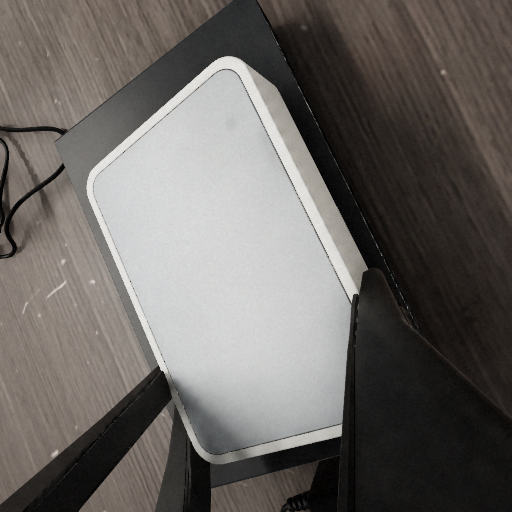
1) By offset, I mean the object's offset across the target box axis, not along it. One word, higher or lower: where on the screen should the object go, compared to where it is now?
higher

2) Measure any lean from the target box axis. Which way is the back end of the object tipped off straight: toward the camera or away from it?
The back end is tipped away from the camera.

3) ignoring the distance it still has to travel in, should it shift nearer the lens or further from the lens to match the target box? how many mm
further from the lens, 12.9 mm

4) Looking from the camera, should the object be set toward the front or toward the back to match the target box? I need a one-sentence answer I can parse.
It should be set toward the back.
